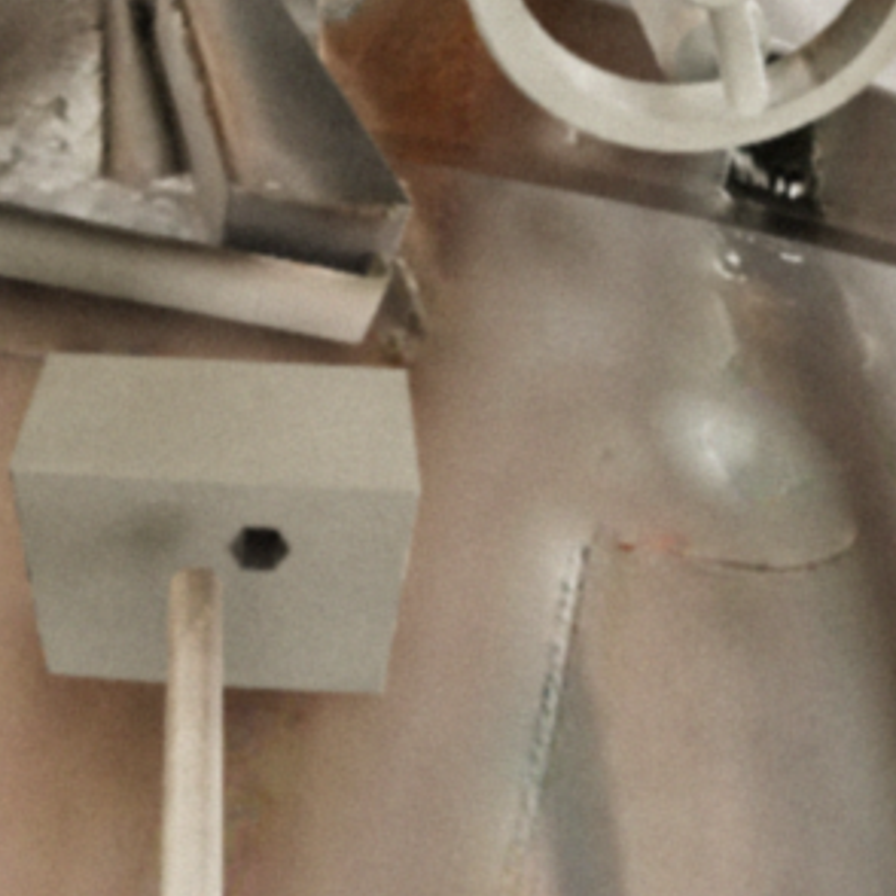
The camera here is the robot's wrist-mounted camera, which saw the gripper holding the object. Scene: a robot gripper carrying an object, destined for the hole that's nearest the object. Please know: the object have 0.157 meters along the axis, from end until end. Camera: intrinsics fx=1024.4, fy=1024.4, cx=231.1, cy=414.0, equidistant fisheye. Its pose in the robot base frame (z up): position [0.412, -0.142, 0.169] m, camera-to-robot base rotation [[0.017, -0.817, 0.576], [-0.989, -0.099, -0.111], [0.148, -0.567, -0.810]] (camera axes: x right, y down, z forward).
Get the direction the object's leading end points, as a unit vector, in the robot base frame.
[0.99, 0.01, -0.10]

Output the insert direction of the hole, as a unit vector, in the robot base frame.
[0.96, -0.09, -0.28]

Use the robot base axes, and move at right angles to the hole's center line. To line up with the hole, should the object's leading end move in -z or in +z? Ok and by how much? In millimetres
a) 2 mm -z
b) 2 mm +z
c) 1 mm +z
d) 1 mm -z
a

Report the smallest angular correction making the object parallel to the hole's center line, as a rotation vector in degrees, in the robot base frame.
[-1, 10, -6]

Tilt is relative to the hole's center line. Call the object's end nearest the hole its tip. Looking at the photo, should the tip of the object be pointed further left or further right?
It should be pointed further right.

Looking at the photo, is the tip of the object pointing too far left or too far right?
It's pointing too far left.

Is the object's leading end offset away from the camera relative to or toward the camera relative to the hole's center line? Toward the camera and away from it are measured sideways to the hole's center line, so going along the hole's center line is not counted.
toward

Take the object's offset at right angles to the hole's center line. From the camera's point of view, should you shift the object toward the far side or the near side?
The far side

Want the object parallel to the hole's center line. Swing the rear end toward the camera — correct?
yes

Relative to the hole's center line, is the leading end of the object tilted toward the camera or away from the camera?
toward
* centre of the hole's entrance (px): (259, 549)
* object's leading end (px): (196, 580)
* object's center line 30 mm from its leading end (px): (192, 852)
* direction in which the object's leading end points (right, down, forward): [0.00, -0.75, 0.66]
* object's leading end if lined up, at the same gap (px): (255, 605)
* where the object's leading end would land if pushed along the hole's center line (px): (203, 524)
